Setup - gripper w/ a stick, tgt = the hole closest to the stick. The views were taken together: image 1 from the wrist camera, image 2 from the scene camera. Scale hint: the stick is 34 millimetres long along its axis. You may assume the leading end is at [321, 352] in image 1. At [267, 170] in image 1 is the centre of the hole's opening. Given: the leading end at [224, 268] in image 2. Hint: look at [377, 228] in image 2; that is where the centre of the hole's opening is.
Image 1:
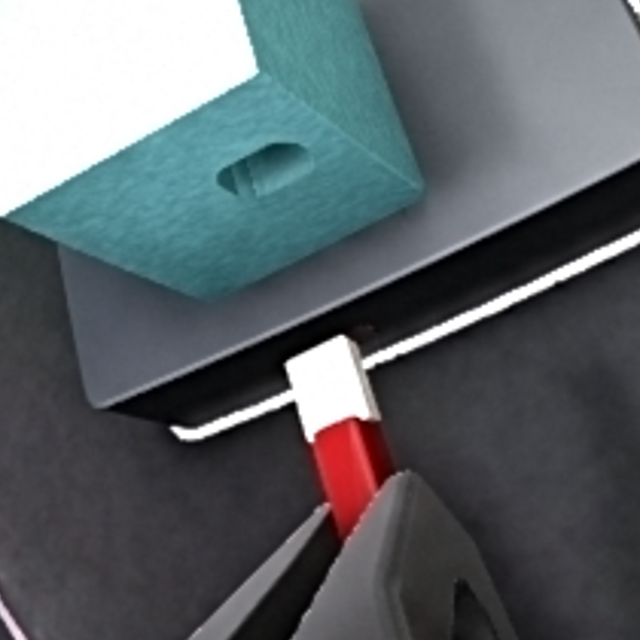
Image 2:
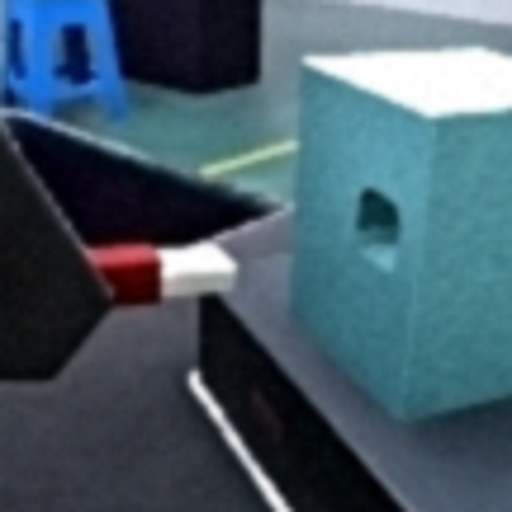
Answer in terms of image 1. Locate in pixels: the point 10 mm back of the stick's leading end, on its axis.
[344, 428]
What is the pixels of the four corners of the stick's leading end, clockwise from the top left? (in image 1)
[285, 362], [342, 335], [357, 342], [301, 369]
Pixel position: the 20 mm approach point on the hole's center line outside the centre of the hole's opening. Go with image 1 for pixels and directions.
[310, 315]
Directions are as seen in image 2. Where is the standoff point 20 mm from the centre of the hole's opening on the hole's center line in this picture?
[252, 246]
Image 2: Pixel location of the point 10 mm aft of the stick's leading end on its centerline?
[156, 273]
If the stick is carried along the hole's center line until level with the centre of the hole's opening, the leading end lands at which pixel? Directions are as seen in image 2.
[369, 247]
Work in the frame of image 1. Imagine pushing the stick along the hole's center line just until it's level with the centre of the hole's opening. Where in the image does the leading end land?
[270, 184]
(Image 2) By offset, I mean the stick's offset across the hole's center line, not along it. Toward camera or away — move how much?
3.0 mm toward the camera.
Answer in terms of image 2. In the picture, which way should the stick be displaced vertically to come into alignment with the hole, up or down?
Up
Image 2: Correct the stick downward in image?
No
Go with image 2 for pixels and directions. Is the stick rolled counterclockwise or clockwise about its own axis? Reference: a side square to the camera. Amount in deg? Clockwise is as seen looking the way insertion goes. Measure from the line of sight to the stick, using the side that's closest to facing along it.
Hard to tell from this view: probably between 59.0 deg clockwise and 20.0 deg clockwise. A closer look or another angle would help.
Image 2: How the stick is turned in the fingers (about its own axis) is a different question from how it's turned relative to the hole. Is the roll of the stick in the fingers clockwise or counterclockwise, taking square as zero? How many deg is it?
0.1 deg clockwise
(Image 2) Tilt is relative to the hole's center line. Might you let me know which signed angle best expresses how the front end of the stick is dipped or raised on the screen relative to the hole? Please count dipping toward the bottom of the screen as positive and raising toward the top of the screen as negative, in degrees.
+3.5°
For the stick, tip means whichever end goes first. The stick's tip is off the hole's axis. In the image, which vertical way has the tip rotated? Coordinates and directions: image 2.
Down
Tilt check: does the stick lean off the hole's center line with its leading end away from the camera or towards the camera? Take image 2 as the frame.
away
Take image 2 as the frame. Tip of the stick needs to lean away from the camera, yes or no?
No
